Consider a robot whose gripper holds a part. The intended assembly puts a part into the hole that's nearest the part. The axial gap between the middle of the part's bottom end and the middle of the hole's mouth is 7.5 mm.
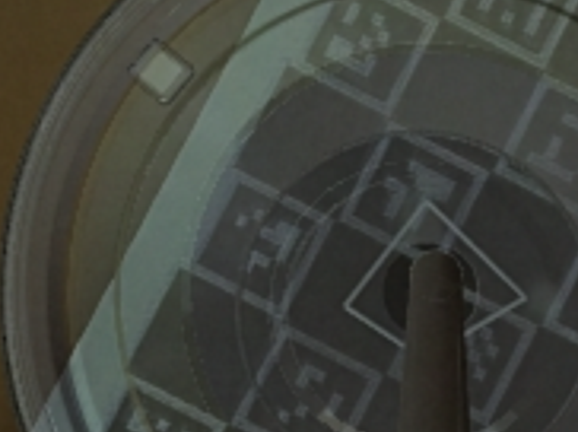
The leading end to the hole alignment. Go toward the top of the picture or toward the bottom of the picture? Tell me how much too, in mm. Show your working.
Leading end at [436, 275], hole at [438, 281]
Gap along the axis ≈ 7.5 mm
Pushed straight in, it lands at [436, 277]
Its miss has a component of 3.8 px toward the top of the picture
Scale that way ≈ 8.54 px/mm
Offset = 3.8 / 8.54 = 0.4 mm
So: down, 0.4 mm
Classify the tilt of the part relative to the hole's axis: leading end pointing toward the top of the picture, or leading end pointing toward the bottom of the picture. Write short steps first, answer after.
Leading end at [436, 275]
50 mm back along its center line: [434, 376]
If it were straight, that would be at [433, 261]
The difference has a component of 114.8 px toward the bottom of the picture
At about 11.15 px/mm, that's 114.8 / 11.15 = 10.3 mm
Its top leans asin(10.3 / 50) = 12° that way, so its leading end points toward the top of the picture
So: up
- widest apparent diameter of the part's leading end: 53 px
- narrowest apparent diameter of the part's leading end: 52 px
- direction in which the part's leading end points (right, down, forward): [-0.03, -0.17, 0.99]
